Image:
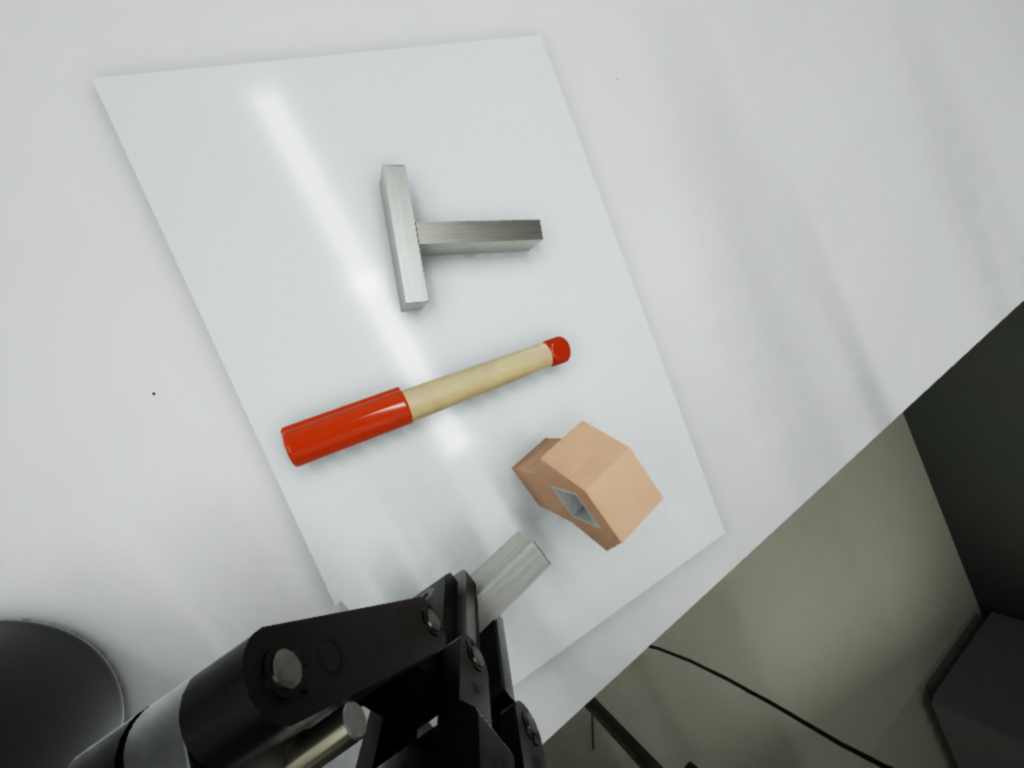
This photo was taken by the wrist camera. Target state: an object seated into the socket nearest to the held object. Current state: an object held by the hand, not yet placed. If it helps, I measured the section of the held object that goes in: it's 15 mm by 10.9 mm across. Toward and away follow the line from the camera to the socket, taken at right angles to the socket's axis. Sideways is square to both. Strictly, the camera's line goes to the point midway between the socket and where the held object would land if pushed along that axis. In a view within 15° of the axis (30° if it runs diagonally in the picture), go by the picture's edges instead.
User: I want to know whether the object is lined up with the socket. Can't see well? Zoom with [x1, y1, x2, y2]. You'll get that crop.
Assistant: [450, 470, 670, 690]
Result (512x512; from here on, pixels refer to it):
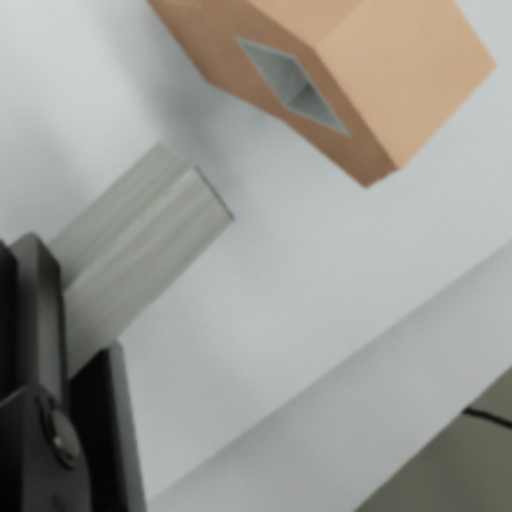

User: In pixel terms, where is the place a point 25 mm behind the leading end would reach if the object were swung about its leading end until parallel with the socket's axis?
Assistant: (74, 297)

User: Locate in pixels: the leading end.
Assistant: (196, 178)

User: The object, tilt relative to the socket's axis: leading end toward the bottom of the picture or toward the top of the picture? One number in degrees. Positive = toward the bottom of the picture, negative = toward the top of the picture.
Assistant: +1

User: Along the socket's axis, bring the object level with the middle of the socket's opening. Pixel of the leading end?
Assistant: (296, 80)

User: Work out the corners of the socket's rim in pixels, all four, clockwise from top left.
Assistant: (239, 41), (293, 59), (343, 129), (285, 105)

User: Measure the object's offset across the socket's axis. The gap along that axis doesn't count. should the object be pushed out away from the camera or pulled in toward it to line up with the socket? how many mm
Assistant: pushed out away from the camera, 4.7 mm

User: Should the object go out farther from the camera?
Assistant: Yes

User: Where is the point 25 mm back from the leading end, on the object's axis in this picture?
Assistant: (73, 296)

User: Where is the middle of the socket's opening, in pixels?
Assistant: (289, 83)

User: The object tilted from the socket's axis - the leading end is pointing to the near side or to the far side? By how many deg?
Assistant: 0 degrees
